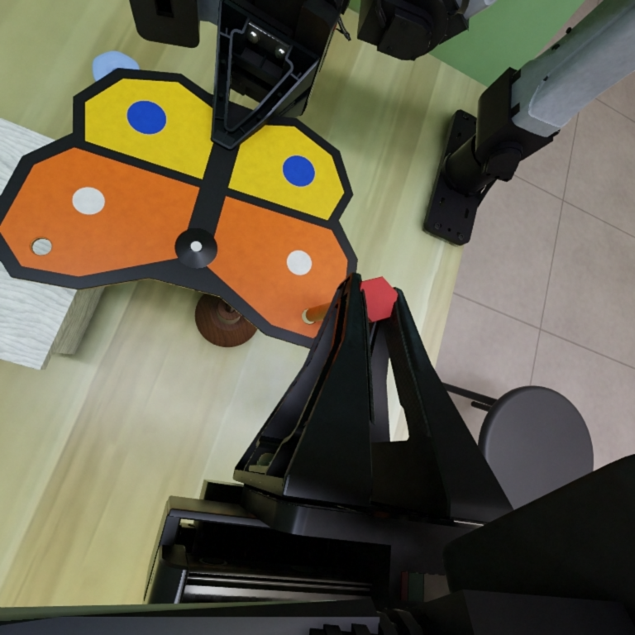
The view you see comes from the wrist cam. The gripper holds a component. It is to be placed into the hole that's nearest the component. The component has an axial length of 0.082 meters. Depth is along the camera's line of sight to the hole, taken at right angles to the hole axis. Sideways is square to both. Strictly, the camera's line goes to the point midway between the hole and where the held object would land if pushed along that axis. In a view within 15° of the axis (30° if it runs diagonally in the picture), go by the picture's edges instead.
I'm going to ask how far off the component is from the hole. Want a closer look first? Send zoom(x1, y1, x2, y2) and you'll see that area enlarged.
zoom(260, 270, 360, 370)
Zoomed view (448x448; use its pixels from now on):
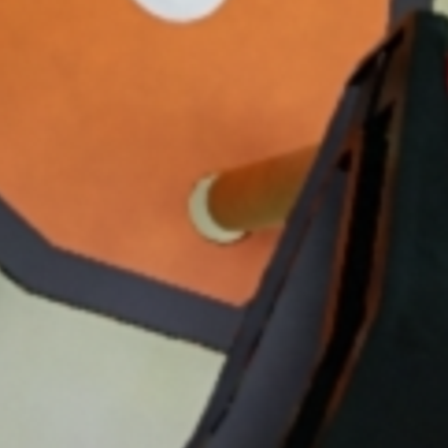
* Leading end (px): (232, 202)
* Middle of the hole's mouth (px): (223, 207)
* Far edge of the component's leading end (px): (258, 187)
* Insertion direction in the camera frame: [-0.26, 0.13, 0.96]
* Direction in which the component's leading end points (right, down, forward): [-0.30, 0.06, 0.95]
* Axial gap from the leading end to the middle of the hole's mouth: 20.8 mm
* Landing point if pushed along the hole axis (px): (195, 223)
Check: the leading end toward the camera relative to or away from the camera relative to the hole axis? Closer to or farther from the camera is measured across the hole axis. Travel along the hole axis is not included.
Toward
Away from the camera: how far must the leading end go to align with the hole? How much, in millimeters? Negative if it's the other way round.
4.7
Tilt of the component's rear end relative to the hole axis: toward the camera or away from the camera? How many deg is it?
0°
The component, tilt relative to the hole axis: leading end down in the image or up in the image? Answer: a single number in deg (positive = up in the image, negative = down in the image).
5
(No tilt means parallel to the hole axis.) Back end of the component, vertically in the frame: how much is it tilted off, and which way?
5°, down
